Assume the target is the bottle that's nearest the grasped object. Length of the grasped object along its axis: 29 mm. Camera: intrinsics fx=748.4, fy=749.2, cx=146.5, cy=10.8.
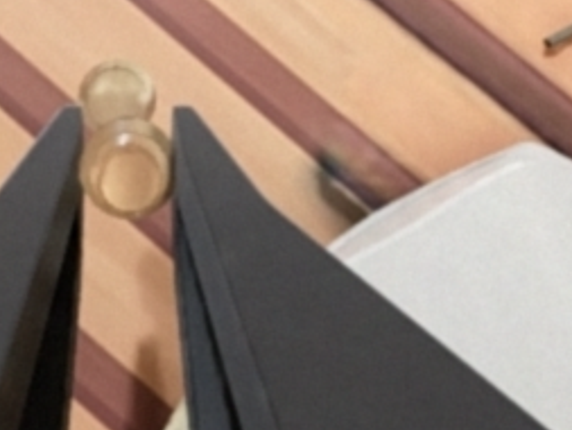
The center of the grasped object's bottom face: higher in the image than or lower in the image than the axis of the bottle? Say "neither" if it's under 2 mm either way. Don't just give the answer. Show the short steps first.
Leading end at (128,160), bottle at (115,98)
Gap along the axis ≈ 2.3 mm
Pushed straight on, it lands at (128,159)
Its miss has a component of 60.5 px down in the image
Scale that way ≈ 6.28 px/mm
Offset = 60.5 / 6.28 = 9.6 mm
So: Lower

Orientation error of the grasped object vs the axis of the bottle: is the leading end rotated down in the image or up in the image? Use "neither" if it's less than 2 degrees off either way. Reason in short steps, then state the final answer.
Leading end at (128,160)
20 mm back along its center line: (129,174)
If it were straight, that would be at (126,172)
The difference has a component of 2.1 px down in the image
At about 7.8 px/mm, that's 2.1 / 7.8 = 0.3 mm
Its tail end leans asin(0.3 / 20) = 1° that way, so its leading end points up in the image
So: neither

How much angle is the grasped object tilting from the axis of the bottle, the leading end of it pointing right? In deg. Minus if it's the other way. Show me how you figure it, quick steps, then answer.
Leading end at (128,160)
20 mm back along its center line: (129,174)
If it were straight, that would be at (126,172)
The difference has a component of 2.5 px right
At about 7.65 px/mm, that's 2.5 / 7.65 = 0.3 mm
Its tail end leans asin(0.3 / 20) = 1° that way, so its leading end points left
So: -1

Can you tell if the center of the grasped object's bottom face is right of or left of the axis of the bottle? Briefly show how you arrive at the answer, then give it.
Leading end at (128,160), bottle at (115,98)
Gap along the axis ≈ 2.3 mm
Pushed straight on, it lands at (128,159)
Its miss has a component of 13.4 px right
Scale that way ≈ 6.21 px/mm
Offset = 13.4 / 6.21 = 2.2 mm
So: Right
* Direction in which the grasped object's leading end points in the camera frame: [-0.03, 0.11, 0.99]
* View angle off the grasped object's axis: 5 degrees
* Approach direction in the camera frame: [-0.01, 0.12, 0.99]
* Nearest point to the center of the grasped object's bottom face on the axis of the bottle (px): (115,98)
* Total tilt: 1 degree
